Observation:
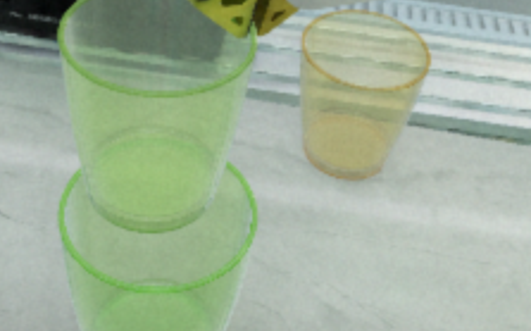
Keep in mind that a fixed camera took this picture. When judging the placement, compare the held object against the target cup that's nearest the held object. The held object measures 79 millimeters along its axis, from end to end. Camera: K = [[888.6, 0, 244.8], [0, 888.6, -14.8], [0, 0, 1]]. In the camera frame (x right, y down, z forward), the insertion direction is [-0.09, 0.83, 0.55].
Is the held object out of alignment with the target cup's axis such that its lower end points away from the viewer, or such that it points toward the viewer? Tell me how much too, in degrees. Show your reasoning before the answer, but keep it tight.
Lower end at [151, 185]
50 mm back along its center line: [156, 92]
If it were straight, that would be at [155, 94]
The difference has a component of 2.3 px away from the viewer
At about 1.71 px/mm, that's 2.3 / 1.71 = 1.3 mm
Its top leans asin(1.3 / 50) = 1° that way, so its lower end points toward the viewer
=> toward, 1°

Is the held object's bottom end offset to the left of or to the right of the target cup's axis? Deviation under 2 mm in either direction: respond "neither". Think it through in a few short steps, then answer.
Lower end at [151, 185], target cup at [159, 207]
Gap along the axis ≈ 8.7 mm
Pushed straight in, it lands at [151, 200]
Its miss has a component of 8.7 px to the left
Scale that way ≈ 2.39 px/mm
Offset = 8.7 / 2.39 = 3.6 mm
=> left

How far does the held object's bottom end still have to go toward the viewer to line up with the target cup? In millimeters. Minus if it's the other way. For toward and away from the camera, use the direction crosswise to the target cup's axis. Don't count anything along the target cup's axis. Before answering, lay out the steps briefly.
Lower end at [151, 185], target cup at [159, 207]
Gap along the axis ≈ 8.7 mm
Pushed straight in, it lands at [151, 200]
Its miss has a component of 7.5 px away from the viewer
Scale that way ≈ 1.82 px/mm
Offset = 7.5 / 1.82 = 4.1 mm
=> +4.1
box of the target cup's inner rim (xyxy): [63, 142, 252, 285]
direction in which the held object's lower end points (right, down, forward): [-0.09, 0.84, 0.53]
